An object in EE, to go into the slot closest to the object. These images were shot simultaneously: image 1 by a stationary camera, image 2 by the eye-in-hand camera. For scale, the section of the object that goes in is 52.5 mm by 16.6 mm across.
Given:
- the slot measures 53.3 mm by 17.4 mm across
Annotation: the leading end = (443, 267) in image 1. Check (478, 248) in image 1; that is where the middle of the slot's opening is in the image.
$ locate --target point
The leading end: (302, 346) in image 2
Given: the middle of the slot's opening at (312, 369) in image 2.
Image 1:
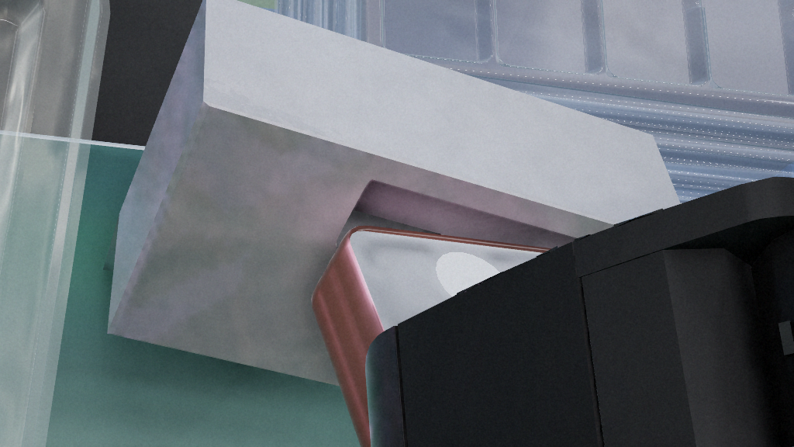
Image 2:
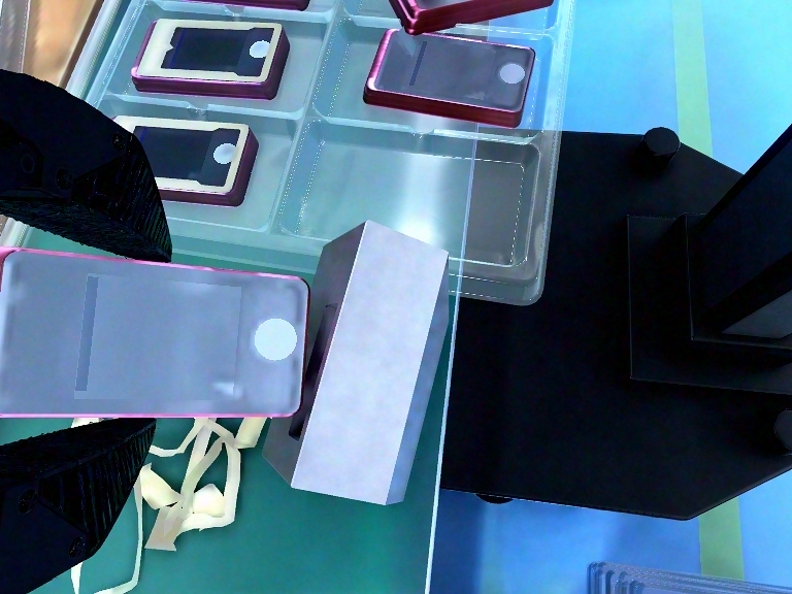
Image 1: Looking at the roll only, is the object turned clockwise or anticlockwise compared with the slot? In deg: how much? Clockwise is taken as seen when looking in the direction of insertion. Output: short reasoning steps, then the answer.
Across its leading end, its midline runs from (328, 254) to (547, 278)
Matched to the slot, that would run from (328, 255) to (548, 277)
So it's rolled about 1° clockwise
Answer: Clockwise, 1°

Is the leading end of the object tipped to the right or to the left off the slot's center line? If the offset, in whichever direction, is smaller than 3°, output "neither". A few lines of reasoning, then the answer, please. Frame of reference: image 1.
Leading end at (443, 267)
10 mm back along its center line: (461, 306)
If it were straight, that would be at (450, 304)
The difference has a component of 10.3 px to the right
At about 5.52 px/mm, that's 10.3 / 5.52 = 1.9 mm
Its rear end leans asin(1.9 / 10) = 11° that way, so its leading end points to the left
Answer: Left

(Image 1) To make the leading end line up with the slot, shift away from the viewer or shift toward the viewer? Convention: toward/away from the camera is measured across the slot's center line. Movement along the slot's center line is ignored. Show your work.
Image 1: leading end at (443, 267), slot at (478, 248)
Image 2: leading end at (302, 346), slot at (312, 369)
Let g be the gap along the axis, d the offset away from image 1's camera, and s the offset to the right in image 1
s ≈ -7.2 mm
In image 1 it looks 2.0 mm out along the axis: 0.68 g + 0.73 d + 0.02 s = 2.0
In image 2 it looks 6.3 mm out along the axis: 0.96 g + 0.21 d - 0.15 s = 6.3
Solving: g = 6.0 mm, d = -2.7 mm
Answer: Away

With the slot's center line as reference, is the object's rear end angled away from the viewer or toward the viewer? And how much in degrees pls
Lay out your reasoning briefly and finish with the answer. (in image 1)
Leading end at (443, 267)
10 mm back along its center line: (461, 306)
If it were straight, that would be at (450, 304)
The difference has a component of 4.9 px away from the viewer
At about 3.92 px/mm, that's 4.9 / 3.92 = 1.3 mm
Its rear end leans asin(1.3 / 10) = 7° that way, so its leading end points toward the viewer
Answer: Away, 7°

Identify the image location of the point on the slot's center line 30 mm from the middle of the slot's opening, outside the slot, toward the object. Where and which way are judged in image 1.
(503, 363)

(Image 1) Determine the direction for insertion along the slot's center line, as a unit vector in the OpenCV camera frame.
[-0.10, -0.65, 0.75]

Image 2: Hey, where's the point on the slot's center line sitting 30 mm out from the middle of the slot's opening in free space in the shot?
(236, 348)

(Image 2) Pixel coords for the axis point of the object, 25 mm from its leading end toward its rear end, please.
(236, 342)

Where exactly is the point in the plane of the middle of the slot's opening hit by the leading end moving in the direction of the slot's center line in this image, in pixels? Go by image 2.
(317, 350)

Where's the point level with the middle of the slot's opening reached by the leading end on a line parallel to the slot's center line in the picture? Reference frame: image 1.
(439, 245)

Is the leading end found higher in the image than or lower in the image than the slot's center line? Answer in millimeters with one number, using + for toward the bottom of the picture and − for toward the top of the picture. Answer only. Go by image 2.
-7.4

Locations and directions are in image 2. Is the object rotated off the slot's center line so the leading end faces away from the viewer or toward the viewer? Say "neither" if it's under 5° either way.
neither
